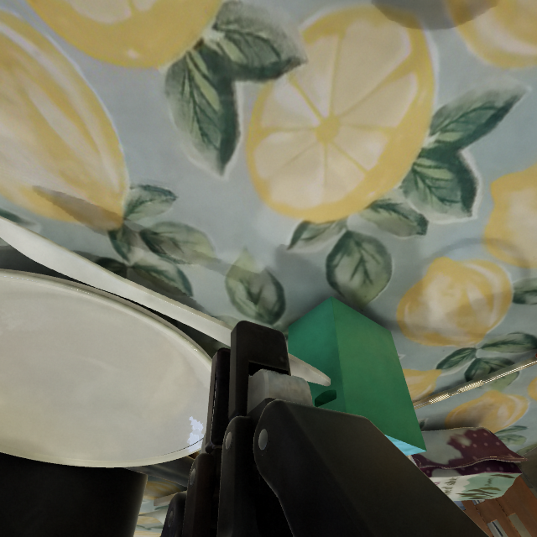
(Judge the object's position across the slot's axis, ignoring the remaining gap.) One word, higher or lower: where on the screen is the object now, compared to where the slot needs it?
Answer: higher
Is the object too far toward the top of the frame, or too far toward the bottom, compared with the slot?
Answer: Too far toward the top
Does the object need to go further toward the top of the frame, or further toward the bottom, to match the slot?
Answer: Further toward the bottom
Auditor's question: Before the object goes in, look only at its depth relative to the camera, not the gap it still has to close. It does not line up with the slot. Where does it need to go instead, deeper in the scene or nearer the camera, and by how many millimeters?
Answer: Deeper in the scene, 5.9 mm
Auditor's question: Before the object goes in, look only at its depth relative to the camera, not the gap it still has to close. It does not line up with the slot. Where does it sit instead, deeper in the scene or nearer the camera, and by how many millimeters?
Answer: Nearer the camera, 5.9 mm
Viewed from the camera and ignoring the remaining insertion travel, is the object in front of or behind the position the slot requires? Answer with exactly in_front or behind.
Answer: in_front
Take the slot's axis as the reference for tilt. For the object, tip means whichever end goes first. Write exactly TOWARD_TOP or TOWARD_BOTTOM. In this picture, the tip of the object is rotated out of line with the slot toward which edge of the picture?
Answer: TOWARD_BOTTOM
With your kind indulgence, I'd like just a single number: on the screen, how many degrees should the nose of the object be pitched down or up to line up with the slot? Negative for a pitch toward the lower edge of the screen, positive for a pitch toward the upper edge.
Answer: +2°
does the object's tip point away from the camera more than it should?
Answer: no
